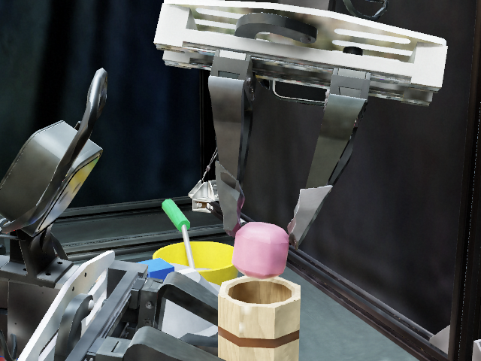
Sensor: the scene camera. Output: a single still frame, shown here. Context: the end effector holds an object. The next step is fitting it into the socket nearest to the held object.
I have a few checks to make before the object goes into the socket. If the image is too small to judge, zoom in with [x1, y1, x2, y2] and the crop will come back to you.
[210, 210, 330, 330]
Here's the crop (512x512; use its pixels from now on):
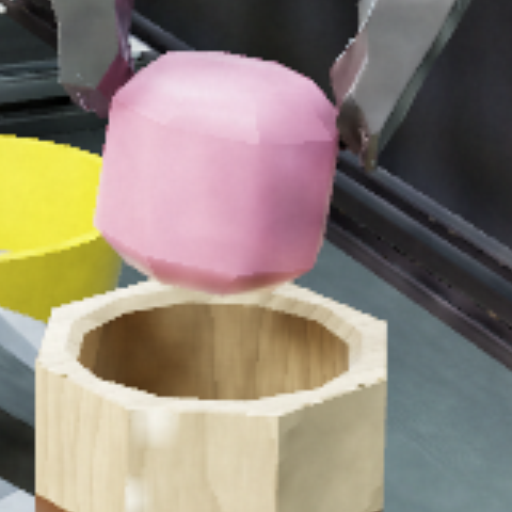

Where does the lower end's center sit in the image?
(203,268)

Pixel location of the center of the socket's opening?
(215,341)

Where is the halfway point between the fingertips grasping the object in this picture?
(217,139)

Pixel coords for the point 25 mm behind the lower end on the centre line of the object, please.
(234,72)

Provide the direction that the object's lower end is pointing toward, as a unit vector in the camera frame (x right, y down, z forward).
[-0.15, 0.97, 0.18]

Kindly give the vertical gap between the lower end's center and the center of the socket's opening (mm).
8 mm

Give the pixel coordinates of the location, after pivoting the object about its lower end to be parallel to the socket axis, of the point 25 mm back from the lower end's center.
(205,73)

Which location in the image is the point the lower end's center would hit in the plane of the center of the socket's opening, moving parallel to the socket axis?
(202,333)

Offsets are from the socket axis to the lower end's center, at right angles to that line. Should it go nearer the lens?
Yes

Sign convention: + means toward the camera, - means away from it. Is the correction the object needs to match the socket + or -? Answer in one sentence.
The correction is +.

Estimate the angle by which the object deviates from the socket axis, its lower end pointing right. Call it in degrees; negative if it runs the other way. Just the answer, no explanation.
-8

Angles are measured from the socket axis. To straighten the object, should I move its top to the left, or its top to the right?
Top to the left

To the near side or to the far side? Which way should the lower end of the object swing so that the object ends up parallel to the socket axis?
far side

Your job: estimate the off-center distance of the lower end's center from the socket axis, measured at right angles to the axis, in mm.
3 mm
